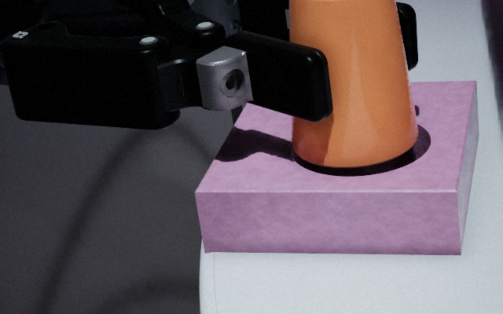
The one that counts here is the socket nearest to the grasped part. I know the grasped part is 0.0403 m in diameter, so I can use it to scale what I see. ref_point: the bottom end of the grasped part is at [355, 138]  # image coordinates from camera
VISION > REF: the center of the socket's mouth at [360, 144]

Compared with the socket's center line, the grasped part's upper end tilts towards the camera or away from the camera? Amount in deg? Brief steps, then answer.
If it were straight, the grasped part would be seen about 65° from end-on
It's seen about 64° from end-on
Its upper end leans 65 - 64 = 1° towards the camera, so its bottom points away from the camera
So: 1 degree towards
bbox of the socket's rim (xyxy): [291, 115, 430, 176]
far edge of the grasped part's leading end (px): [352, 112]
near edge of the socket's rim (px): [363, 175]
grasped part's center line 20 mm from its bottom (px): [349, 81]
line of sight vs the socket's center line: 65 degrees
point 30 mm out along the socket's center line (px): [352, 56]
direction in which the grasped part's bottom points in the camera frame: [0.13, 0.88, 0.45]
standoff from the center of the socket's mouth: 1.3 mm
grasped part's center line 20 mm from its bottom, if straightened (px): [349, 81]
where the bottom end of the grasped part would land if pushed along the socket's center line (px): [355, 142]
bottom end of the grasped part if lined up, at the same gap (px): [360, 140]
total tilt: 1 degree
